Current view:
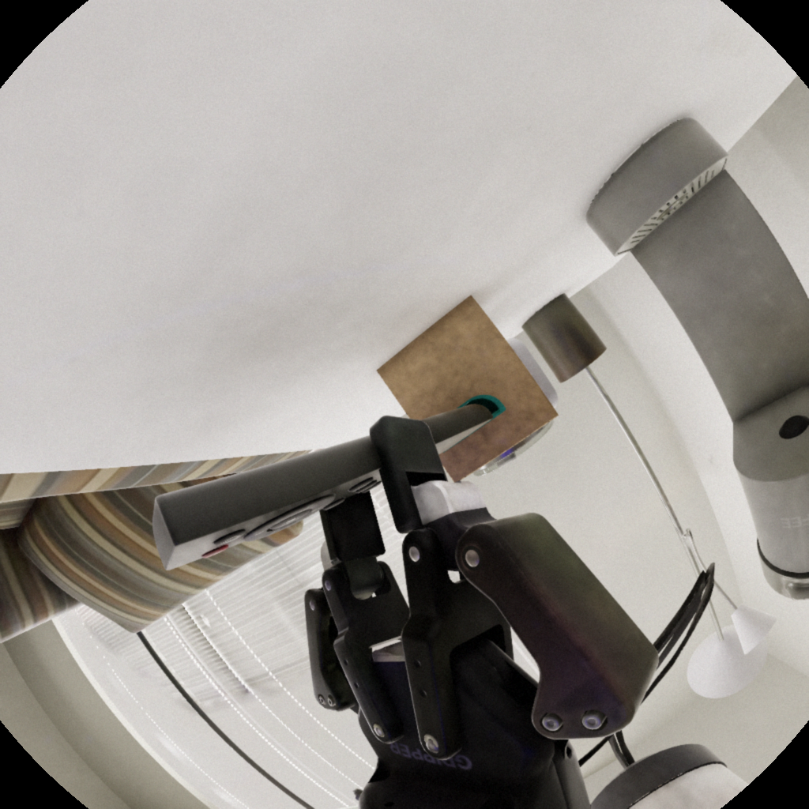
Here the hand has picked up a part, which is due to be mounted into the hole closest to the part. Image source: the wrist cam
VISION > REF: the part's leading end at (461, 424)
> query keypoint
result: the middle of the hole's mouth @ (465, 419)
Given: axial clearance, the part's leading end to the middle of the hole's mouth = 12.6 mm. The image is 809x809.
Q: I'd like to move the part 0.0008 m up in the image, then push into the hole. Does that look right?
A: No. Swing the part's tail end 18 deg right and 3 deg up in the image, pivoting on its leading end. Then make that move, and slide it straight in.
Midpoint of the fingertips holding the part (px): (363, 448)
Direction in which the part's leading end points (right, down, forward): [0.60, -0.14, 0.79]
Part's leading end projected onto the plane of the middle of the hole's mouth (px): (465, 421)
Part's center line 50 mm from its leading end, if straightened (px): (440, 444)
